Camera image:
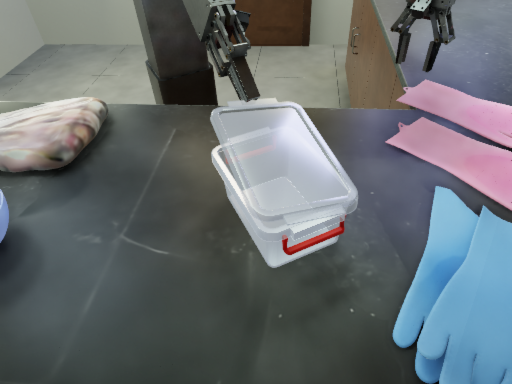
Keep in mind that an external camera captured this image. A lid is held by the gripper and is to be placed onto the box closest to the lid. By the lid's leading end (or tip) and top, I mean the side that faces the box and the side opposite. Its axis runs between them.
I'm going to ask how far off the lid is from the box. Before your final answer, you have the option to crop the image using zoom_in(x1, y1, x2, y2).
zoom_in(150, 10, 440, 300)
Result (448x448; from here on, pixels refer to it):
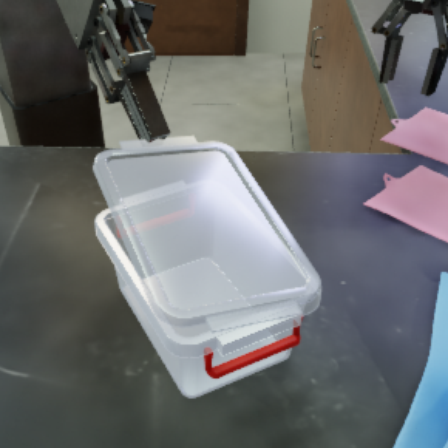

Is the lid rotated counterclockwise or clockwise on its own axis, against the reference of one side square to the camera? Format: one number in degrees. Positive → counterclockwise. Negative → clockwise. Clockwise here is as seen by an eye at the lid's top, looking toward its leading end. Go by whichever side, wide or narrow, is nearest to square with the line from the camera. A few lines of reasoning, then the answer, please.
Across its leading end, its midline runs from (120, 234) to (271, 213)
Square to the camera, that would run from (119, 199) to (280, 247)
So it's rolled about 34° counterclockwise
So: 34

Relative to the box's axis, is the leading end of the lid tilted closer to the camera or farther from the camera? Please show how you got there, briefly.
Leading end at (199, 223)
10 mm back along its center line: (202, 214)
If it were straight, that would be at (199, 214)
The difference has a component of 0.6 px closer to the camera
At about 0.71 px/mm, that's 0.6 / 0.71 = 0.8 mm
Its top leans asin(0.8 / 10) = 5° that way, so its leading end points farther from the camera
So: Farther

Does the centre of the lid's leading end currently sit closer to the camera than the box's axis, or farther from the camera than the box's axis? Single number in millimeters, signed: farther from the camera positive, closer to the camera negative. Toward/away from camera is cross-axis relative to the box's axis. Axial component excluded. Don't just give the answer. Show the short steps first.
Leading end at (199, 223), box at (199, 249)
Gap along the axis ≈ 26.9 mm
Pushed straight on, it lands at (199, 247)
Its miss has a component of 1.7 px farther from the camera
Scale that way ≈ 0.72 px/mm
Offset = 1.7 / 0.72 = 2.4 mm
So: 2.4

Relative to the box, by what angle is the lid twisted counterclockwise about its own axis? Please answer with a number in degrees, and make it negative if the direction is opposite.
-4

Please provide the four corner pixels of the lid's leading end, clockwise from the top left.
(87, 157), (226, 145), (328, 299), (161, 332)

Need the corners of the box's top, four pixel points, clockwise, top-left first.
(85, 208), (211, 170), (339, 299), (181, 362)

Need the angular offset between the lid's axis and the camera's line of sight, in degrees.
49
